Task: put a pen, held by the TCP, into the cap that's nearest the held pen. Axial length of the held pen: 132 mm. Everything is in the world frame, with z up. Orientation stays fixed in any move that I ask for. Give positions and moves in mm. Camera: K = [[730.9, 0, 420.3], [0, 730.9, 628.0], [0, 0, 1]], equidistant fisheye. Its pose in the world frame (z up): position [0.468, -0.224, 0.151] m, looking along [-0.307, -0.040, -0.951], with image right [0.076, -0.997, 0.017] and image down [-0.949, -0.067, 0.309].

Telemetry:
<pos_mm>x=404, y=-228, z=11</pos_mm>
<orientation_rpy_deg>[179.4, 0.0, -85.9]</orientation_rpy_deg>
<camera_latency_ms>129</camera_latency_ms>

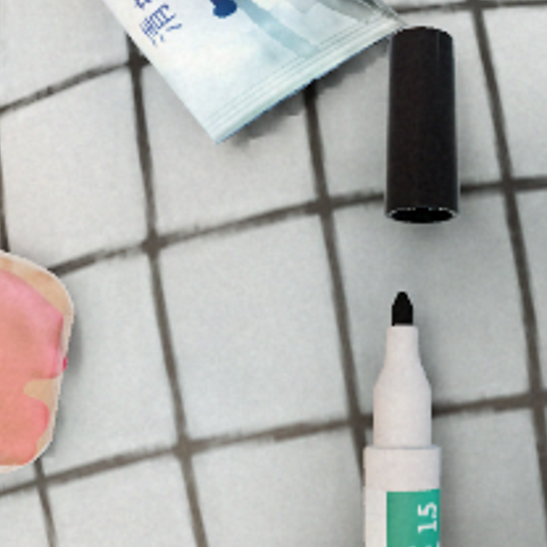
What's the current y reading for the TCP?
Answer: -228

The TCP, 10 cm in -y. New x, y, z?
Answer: x=404, y=-328, z=11
